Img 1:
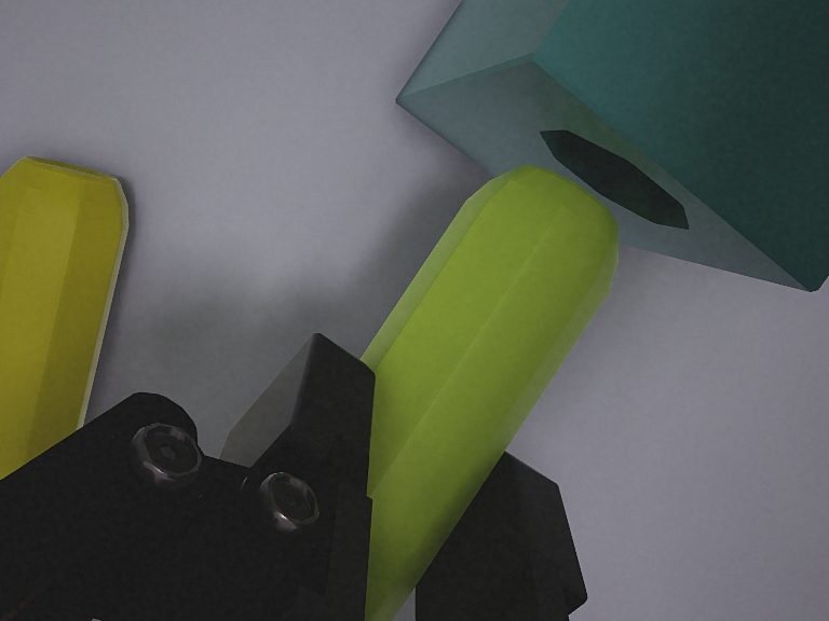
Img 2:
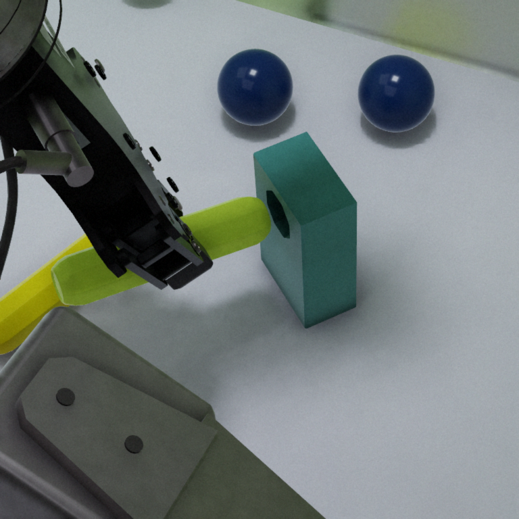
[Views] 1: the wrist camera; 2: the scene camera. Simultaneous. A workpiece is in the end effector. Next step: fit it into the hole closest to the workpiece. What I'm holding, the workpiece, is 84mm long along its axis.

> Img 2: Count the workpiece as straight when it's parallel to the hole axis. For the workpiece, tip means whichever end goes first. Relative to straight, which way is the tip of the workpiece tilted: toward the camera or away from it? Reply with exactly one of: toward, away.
away
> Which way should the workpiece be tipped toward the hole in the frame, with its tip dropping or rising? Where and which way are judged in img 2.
rising
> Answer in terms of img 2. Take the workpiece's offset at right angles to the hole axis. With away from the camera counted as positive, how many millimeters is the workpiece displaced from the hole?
3 mm
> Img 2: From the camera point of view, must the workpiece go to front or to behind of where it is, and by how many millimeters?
To front, 3 mm
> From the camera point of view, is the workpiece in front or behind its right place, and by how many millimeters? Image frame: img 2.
Behind, 3 mm
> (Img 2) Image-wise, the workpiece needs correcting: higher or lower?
Lower
